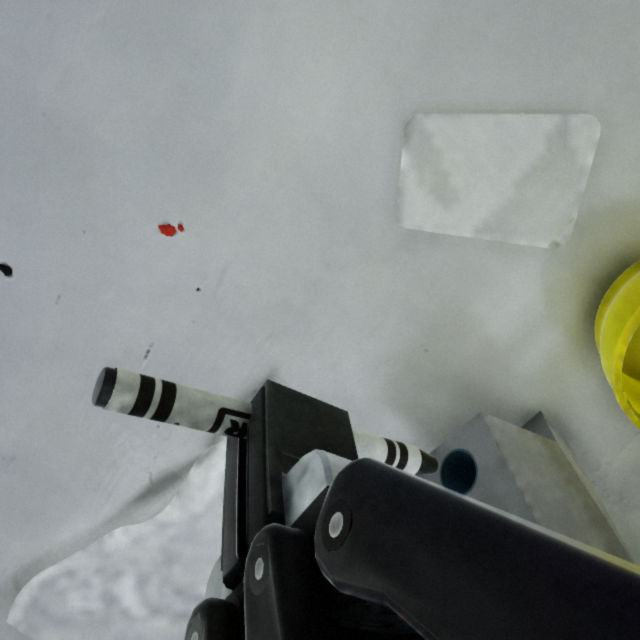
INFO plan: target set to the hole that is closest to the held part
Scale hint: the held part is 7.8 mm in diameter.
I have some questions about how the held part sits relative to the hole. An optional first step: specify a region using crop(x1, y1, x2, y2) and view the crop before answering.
crop(350, 380, 550, 580)
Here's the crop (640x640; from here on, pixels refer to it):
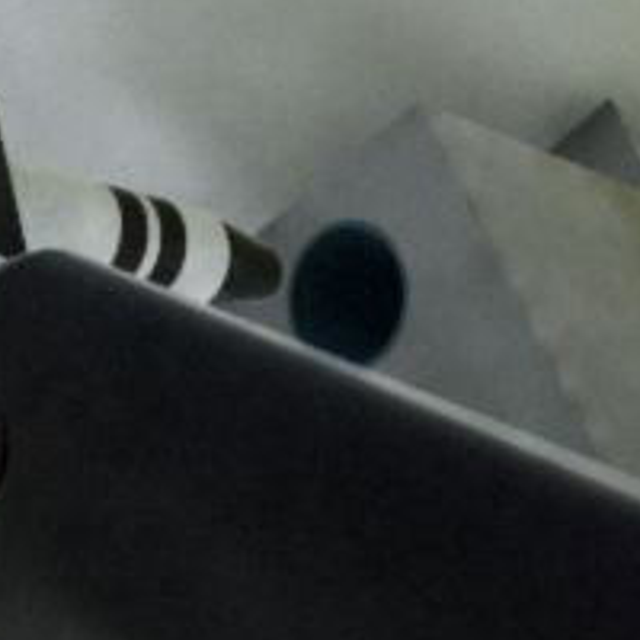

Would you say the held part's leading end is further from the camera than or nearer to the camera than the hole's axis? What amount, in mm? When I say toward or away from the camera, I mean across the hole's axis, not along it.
Nearer, 3 mm

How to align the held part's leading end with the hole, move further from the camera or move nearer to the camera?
Further

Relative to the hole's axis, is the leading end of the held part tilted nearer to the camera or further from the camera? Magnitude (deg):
Further, 0.1 degrees

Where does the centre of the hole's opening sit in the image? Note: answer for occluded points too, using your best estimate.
(345, 296)

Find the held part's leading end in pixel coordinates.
(267, 274)

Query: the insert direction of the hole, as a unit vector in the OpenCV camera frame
[0.79, 0.34, 0.50]

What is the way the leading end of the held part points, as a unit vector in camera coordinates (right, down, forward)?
[0.80, 0.31, 0.51]

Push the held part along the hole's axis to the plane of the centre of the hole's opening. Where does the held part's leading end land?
(374, 306)
